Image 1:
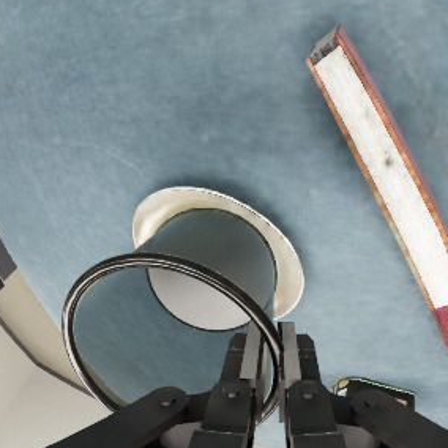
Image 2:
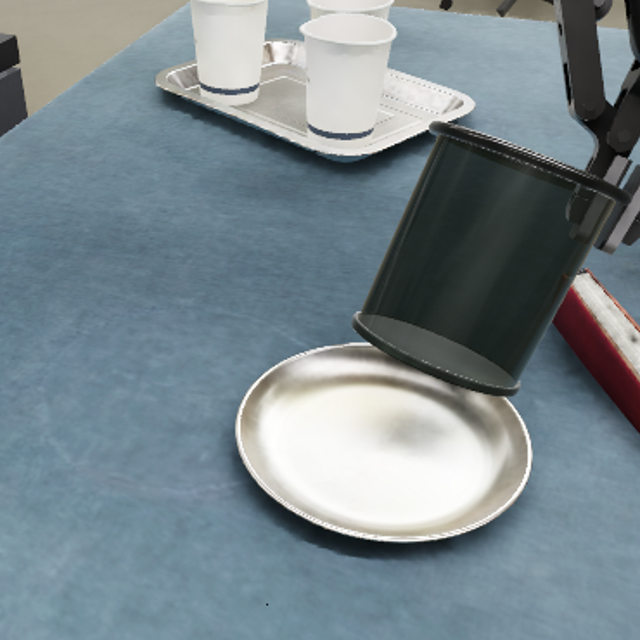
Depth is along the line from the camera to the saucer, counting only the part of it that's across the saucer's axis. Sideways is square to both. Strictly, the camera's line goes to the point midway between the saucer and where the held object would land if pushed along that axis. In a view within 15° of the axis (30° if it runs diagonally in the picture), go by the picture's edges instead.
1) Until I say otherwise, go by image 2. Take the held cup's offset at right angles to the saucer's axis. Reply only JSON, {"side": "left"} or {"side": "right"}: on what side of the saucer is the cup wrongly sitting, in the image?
{"side": "right"}

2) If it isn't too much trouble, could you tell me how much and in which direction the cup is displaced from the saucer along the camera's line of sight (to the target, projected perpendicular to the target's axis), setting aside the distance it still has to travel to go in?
25.7 mm away from the camera

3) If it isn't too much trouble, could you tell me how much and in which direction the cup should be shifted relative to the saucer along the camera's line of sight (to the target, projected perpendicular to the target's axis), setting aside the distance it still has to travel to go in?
25.7 mm toward the camera

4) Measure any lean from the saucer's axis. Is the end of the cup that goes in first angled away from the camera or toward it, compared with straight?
toward

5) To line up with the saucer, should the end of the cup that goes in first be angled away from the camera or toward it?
away

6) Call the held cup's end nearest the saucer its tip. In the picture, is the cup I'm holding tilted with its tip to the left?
Yes

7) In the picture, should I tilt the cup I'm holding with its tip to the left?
No

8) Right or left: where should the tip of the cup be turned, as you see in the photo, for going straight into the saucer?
right
